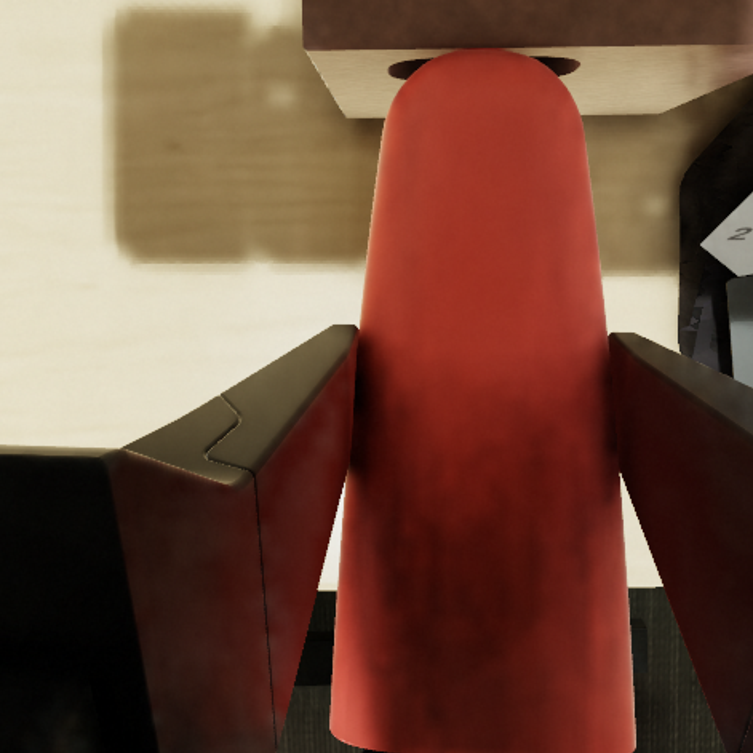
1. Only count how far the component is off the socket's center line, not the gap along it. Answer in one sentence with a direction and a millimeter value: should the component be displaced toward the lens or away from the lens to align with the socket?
It should be displaced 9.7 mm away from the lens.

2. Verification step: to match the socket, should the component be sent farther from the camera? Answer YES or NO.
YES

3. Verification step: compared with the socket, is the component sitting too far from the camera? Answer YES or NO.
NO

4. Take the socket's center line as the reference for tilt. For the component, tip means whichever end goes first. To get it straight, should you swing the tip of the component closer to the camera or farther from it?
closer
